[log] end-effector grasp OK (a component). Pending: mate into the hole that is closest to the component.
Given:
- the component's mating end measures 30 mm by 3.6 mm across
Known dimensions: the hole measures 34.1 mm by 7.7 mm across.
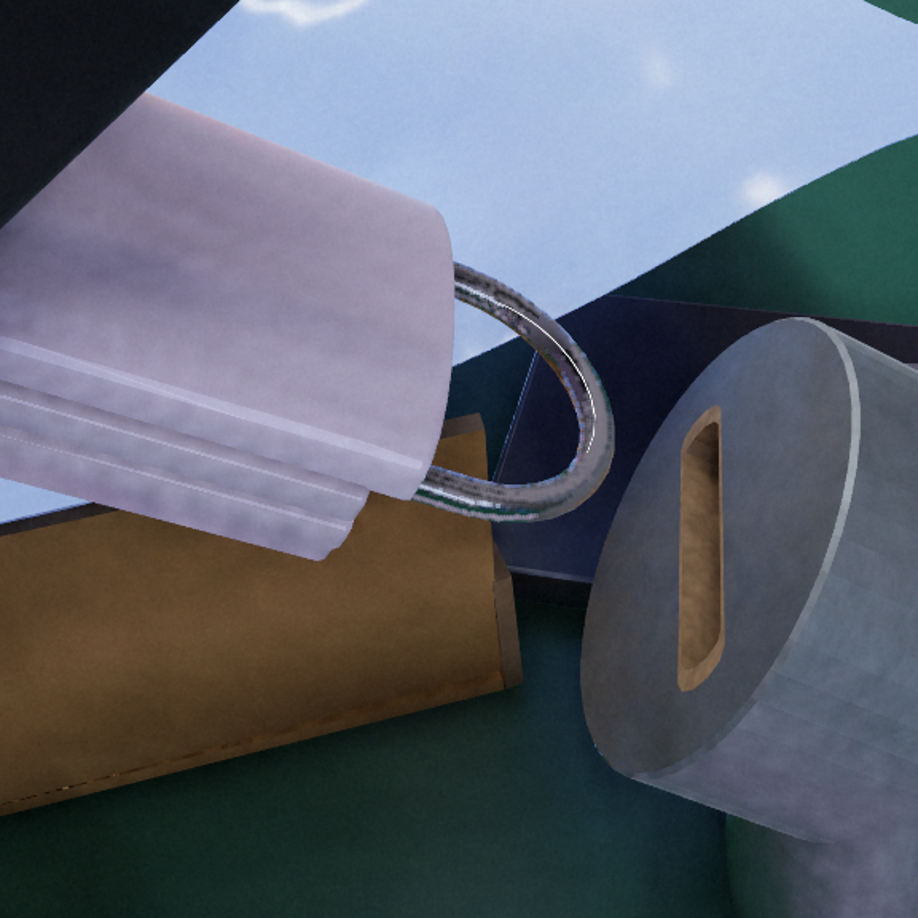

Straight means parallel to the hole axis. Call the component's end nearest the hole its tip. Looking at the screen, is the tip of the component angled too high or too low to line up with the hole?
Too high

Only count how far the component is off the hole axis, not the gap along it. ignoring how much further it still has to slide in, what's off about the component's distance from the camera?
it's too close

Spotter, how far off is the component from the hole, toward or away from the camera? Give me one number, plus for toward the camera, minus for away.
+12.1 mm

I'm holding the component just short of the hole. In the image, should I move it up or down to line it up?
down

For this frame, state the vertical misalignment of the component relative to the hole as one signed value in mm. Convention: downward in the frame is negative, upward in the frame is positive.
+6.7 mm

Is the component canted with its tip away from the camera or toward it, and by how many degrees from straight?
Tip away from the camera, 7°

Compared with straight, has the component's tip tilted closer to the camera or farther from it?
Farther from the camera.
